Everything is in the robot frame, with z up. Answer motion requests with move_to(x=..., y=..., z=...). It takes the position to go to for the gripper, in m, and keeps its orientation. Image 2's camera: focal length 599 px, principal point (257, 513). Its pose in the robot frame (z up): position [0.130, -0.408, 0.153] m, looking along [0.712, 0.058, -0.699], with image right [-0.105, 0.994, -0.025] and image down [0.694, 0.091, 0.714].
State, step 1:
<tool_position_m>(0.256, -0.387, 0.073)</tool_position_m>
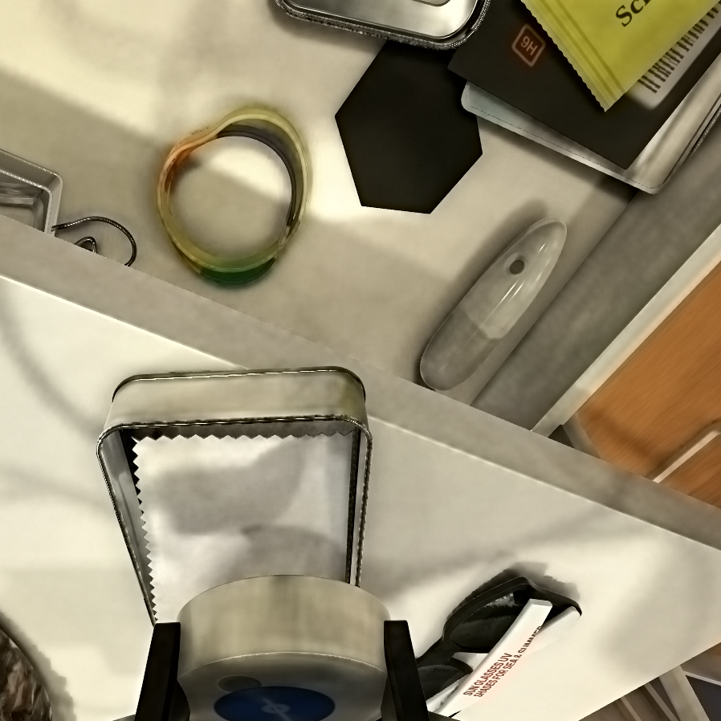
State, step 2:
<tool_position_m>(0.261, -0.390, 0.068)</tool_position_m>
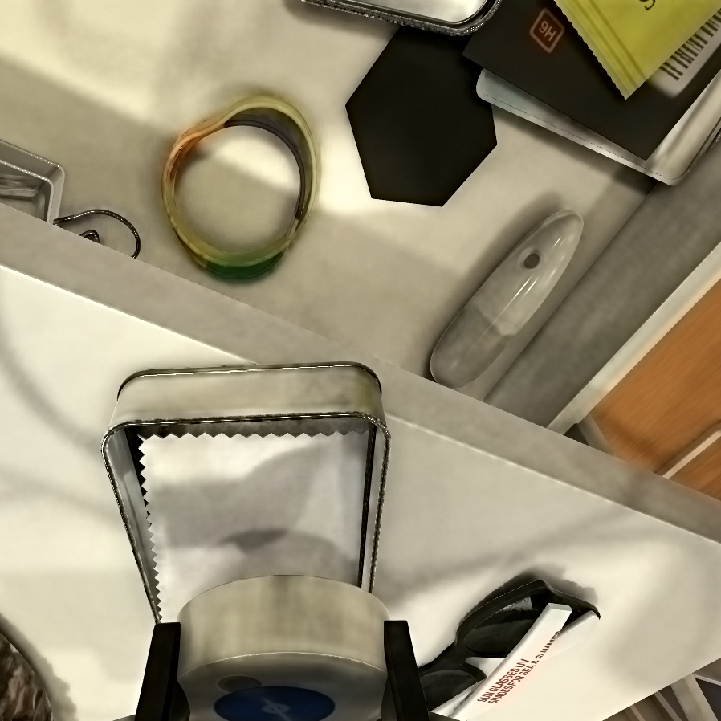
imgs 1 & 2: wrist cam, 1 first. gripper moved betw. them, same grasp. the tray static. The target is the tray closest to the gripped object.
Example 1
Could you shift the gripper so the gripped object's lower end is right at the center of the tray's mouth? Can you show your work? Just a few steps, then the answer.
Now at (0.261, -0.390, 0.068)
Move by (0.035, -0.004, -0.038)
x: 0.261 + 0.035 = 0.296
y: -0.390 - 0.004 = -0.394
z: 0.068 - 0.038 = 0.030
Final answer: move_to(x=0.296, y=-0.394, z=0.030)
